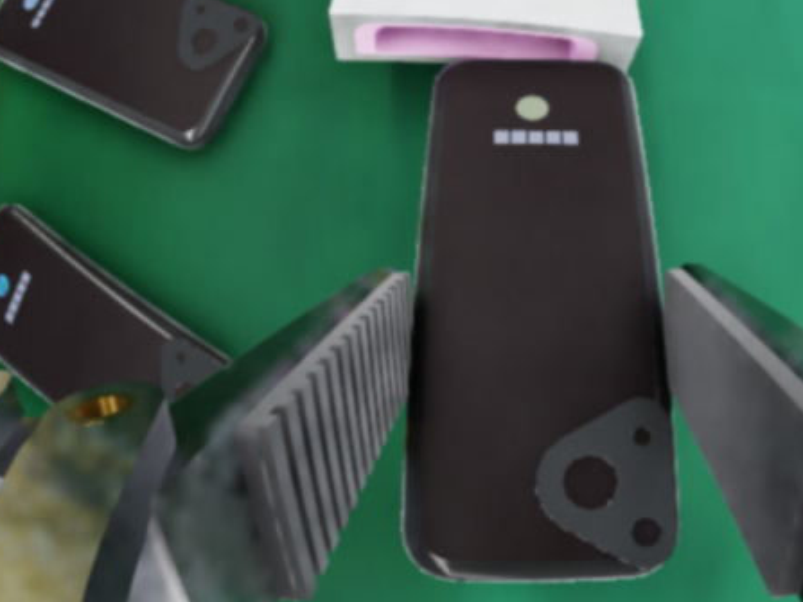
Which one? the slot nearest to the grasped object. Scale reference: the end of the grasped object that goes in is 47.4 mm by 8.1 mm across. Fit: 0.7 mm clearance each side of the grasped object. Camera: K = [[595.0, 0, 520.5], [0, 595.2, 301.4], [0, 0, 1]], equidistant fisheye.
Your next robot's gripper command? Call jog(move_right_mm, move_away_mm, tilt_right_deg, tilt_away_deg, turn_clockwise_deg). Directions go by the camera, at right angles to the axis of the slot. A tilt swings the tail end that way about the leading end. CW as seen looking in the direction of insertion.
jog(-13.9, -5.6, 0, 5, 7)
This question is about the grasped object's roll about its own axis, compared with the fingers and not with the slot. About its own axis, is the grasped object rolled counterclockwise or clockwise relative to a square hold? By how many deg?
2.5° clockwise
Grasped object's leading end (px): [533, 65]
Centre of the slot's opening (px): [476, 43]
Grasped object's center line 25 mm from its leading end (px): [535, 143]
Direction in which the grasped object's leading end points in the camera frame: [-0.01, -0.92, 0.40]
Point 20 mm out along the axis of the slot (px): [472, 107]
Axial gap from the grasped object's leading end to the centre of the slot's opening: 2.1 mm
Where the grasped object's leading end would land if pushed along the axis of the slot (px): [533, 59]
